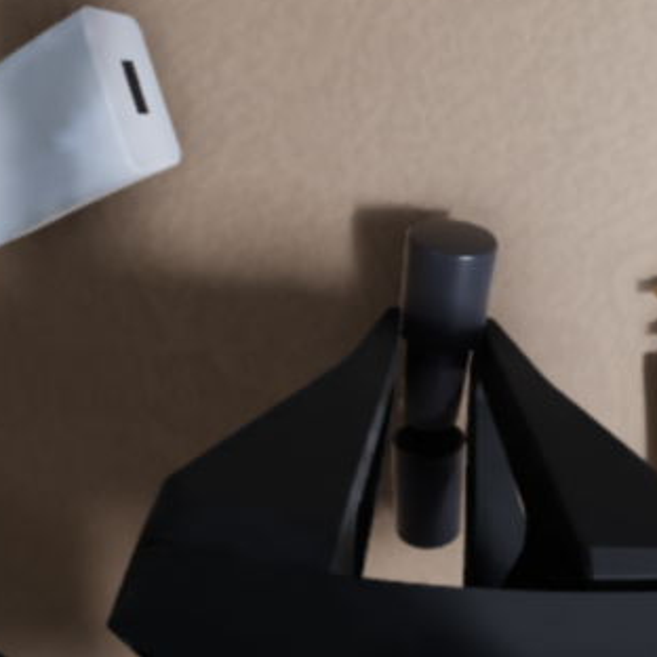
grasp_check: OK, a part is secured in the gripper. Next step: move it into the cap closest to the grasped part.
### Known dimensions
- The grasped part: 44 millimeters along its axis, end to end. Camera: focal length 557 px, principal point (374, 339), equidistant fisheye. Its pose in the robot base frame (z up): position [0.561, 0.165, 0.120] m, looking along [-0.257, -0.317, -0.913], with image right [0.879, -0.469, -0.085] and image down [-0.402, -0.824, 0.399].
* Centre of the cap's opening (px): (428, 437)
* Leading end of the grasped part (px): (429, 411)
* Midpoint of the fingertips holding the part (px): (438, 334)
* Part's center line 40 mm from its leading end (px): (451, 252)
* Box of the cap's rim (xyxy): [395, 420, 461, 456]
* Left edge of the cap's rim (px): (396, 437)
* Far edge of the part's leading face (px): (430, 392)
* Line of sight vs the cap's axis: 56°
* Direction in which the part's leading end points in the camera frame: [-0.05, 0.83, 0.56]
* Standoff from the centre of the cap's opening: 7 mm
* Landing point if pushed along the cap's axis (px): (429, 437)
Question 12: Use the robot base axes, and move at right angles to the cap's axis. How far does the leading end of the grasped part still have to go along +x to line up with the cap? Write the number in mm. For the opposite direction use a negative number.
0
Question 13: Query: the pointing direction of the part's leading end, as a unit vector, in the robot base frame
[-0.52, -0.84, -0.17]
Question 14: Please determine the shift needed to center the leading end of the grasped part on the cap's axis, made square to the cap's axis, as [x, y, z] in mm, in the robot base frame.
[-0.2, 0.1, -0.1]
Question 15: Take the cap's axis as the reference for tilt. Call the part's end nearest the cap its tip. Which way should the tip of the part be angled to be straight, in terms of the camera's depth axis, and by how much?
Toward the camera, 10°
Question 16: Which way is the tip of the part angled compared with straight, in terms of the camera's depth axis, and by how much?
Away from the camera, 10°
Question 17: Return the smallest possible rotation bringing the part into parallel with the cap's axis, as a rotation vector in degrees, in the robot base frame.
[-9, 4, 6]
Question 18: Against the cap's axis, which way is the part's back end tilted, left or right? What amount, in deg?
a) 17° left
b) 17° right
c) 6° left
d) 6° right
d
